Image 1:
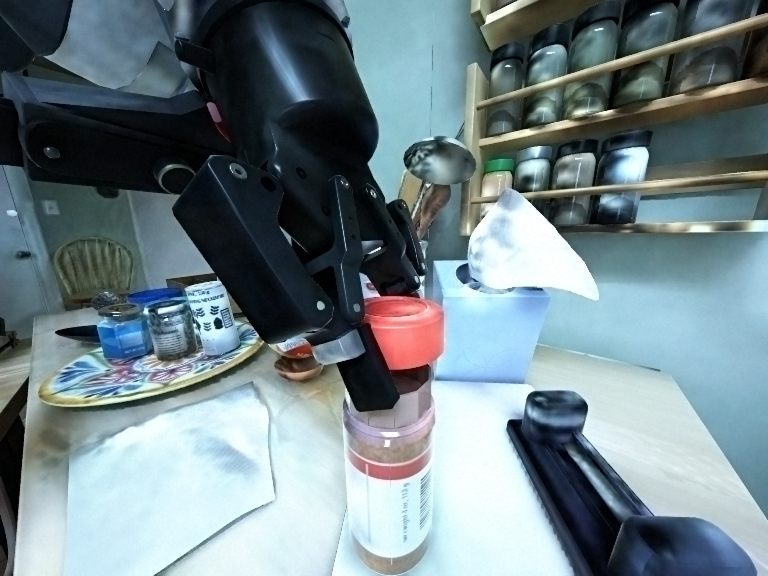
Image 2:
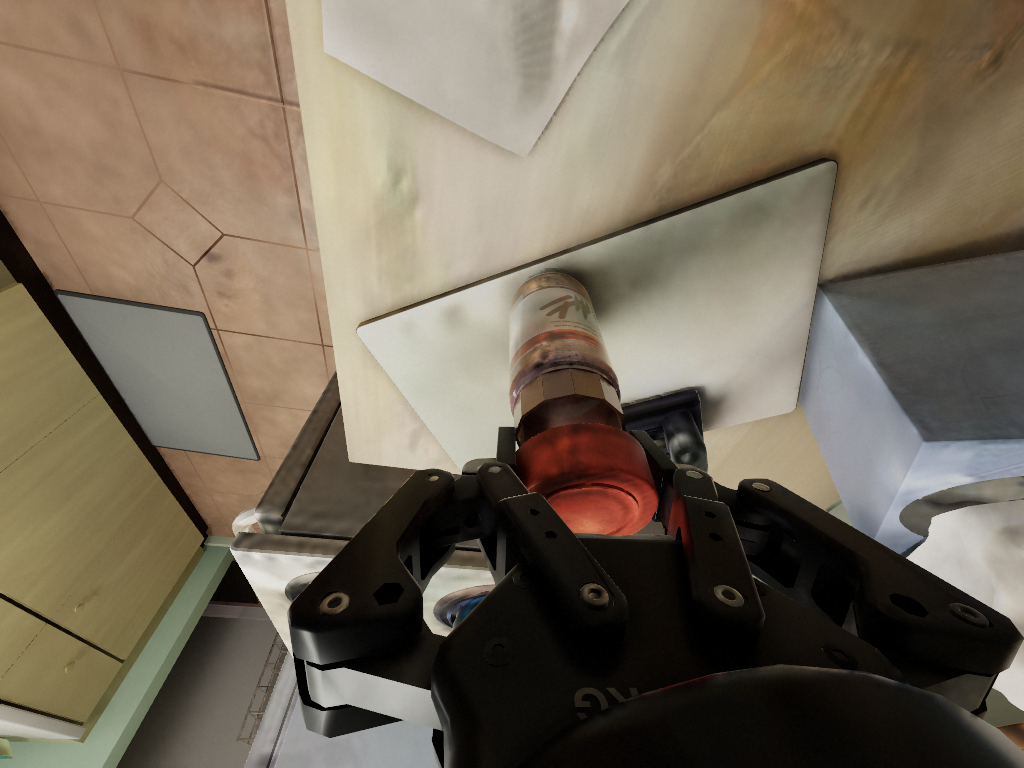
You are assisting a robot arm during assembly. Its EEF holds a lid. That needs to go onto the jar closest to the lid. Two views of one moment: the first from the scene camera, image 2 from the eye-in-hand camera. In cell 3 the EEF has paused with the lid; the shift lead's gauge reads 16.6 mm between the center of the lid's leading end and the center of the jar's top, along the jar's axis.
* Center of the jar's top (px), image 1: x=388, y=370
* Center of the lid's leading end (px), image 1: x=392, y=342
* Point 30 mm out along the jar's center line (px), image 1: x=387, y=319
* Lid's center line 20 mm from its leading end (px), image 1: x=392, y=307
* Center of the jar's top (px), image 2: x=570, y=435
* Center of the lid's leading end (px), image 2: x=576, y=469
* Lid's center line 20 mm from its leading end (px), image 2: x=584, y=514
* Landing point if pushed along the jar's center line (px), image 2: x=571, y=439
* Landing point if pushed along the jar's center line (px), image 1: x=392, y=370
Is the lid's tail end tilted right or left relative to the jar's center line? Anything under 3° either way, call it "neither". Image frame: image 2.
neither
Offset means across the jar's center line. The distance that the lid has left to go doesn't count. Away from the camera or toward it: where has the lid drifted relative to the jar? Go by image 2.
Away from it
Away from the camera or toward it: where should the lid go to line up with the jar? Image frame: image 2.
Toward it
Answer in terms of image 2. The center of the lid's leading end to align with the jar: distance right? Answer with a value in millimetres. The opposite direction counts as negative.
-0.3
